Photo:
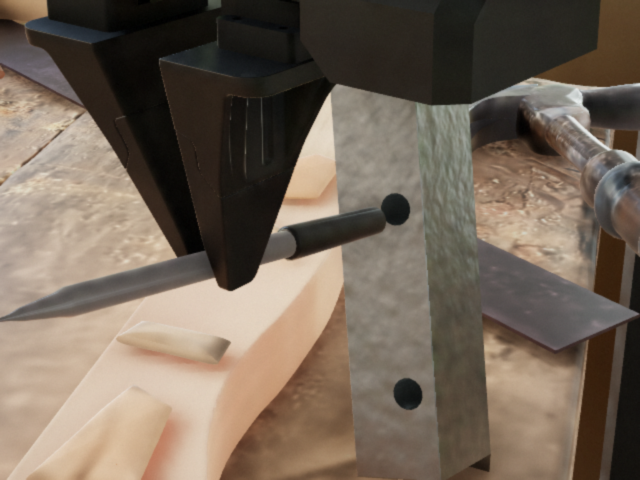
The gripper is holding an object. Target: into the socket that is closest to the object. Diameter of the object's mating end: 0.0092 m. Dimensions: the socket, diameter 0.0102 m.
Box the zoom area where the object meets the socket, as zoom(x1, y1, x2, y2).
zoom(300, 130, 460, 290)
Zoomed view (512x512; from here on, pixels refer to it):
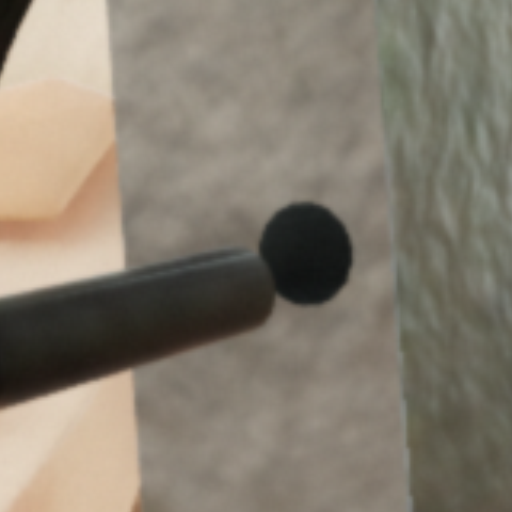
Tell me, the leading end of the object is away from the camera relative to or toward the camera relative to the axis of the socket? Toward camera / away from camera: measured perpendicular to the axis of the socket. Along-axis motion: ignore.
toward
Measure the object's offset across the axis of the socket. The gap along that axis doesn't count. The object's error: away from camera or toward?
Toward the camera.
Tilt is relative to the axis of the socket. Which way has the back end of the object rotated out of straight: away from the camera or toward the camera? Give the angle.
Away from the camera, 10°
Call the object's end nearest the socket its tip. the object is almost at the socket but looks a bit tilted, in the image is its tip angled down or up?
its tip is angled up.
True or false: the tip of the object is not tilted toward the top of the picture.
False
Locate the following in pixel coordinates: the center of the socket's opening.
(305, 254)
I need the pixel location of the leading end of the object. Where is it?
(249, 286)
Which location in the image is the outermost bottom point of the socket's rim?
(314, 306)
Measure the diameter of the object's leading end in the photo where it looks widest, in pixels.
87
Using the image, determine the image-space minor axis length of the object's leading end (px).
69
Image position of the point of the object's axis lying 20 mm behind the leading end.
(119, 320)
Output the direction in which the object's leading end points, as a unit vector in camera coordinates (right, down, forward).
[0.62, -0.17, 0.76]
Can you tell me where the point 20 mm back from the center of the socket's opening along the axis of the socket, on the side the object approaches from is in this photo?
(211, 270)
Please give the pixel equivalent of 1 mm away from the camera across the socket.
9.0
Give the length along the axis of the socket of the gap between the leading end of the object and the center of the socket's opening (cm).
2.01
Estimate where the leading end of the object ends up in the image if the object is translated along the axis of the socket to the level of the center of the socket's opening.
(343, 269)
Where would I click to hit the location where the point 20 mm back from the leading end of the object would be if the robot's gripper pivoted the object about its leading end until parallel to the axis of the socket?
(148, 304)
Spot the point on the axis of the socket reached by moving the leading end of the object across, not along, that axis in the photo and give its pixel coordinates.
(210, 270)
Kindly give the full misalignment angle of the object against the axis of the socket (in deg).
10
